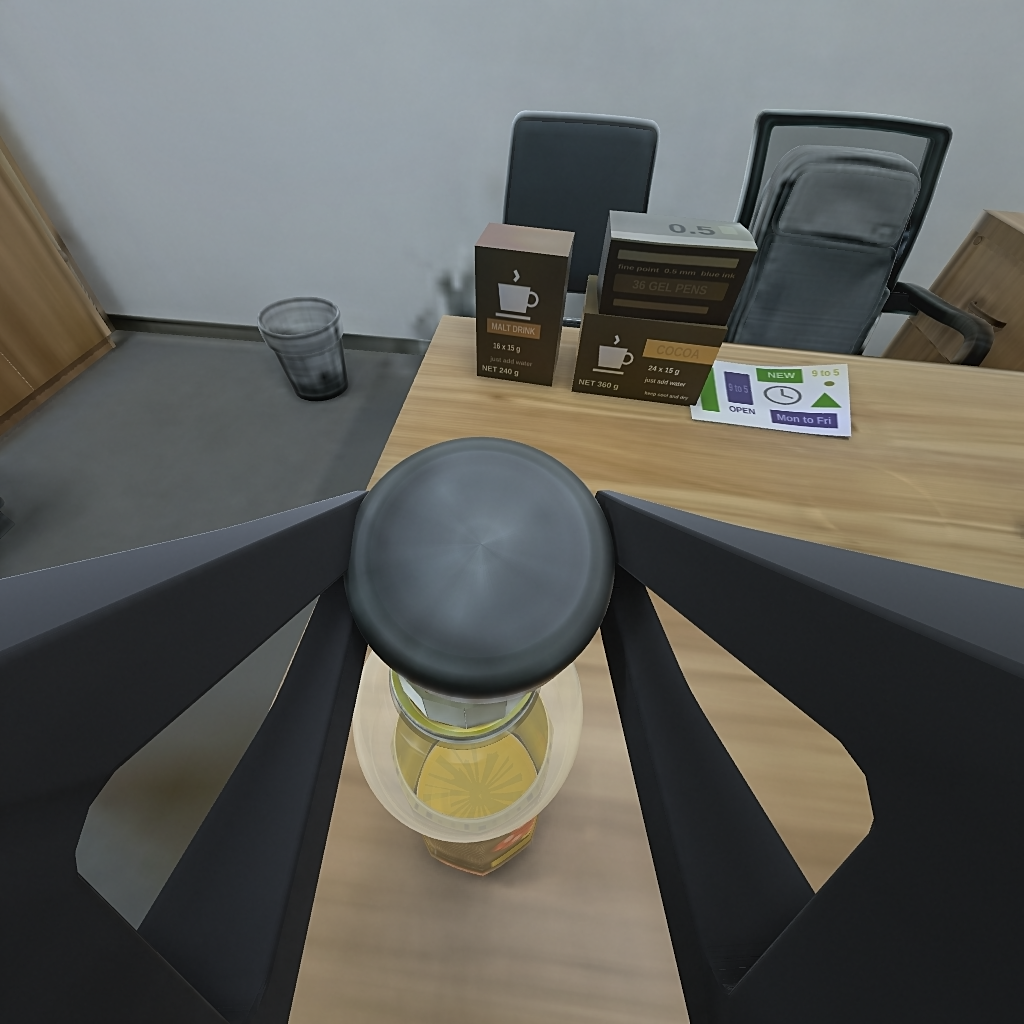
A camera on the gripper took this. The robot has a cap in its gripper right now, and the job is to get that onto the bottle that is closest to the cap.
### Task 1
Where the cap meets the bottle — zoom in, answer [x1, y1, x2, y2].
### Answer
[320, 370, 790, 840]
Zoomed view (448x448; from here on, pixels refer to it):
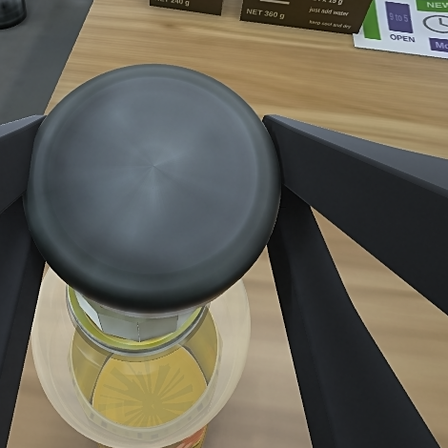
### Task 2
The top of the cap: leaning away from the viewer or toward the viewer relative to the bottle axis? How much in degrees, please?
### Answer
16° toward
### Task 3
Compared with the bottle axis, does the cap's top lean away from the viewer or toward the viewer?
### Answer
toward
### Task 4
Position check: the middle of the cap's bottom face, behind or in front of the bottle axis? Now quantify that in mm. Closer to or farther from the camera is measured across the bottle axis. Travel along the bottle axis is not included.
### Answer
4.3 mm in front
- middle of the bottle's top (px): [140, 247]
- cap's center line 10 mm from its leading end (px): [154, 182]
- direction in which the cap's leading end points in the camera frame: [-0.05, 0.42, 0.91]
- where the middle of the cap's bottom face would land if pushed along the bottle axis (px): [155, 263]
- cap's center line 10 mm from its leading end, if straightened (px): [154, 168]
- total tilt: 16°
